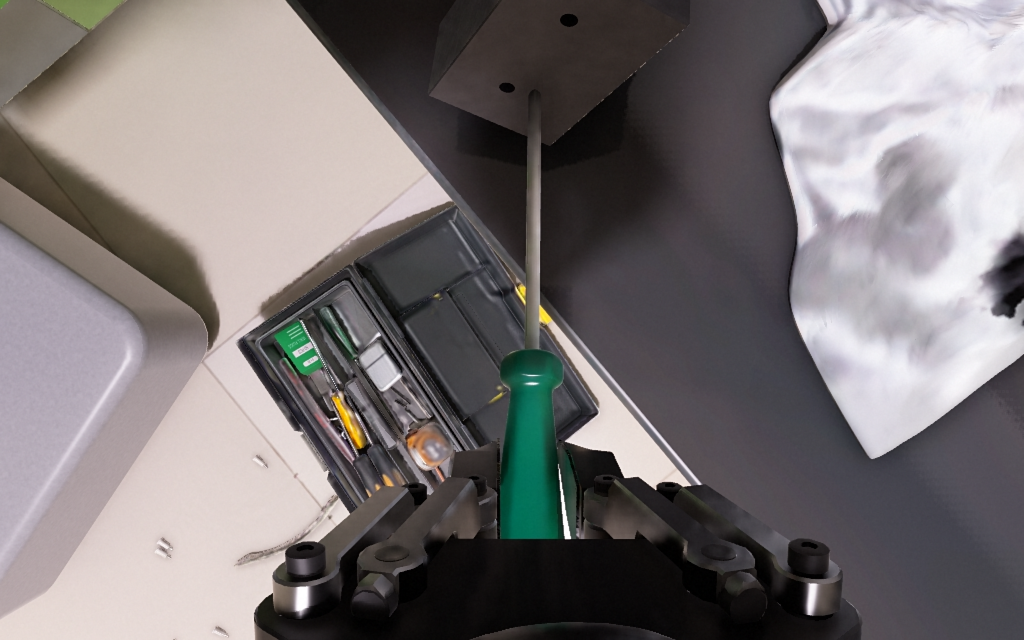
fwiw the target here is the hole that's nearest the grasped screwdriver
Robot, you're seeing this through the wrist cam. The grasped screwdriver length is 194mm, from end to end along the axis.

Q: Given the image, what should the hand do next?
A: Tilt the grasped screwdriver's rear end 5° to the left, pivoting on its leading end. Shift the grasped screwdriver 10 mm to the left and 3 mm away from the viewer. Then push it straight in.
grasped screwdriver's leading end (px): (534, 91)
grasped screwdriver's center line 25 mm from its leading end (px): (534, 153)
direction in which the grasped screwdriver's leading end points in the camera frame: [0.02, -0.94, 0.34]
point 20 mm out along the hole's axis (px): (501, 134)
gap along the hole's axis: 3 mm
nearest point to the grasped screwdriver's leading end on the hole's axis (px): (506, 94)
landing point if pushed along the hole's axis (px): (535, 85)
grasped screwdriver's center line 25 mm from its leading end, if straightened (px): (528, 152)
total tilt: 5°
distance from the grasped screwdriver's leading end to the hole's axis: 11 mm
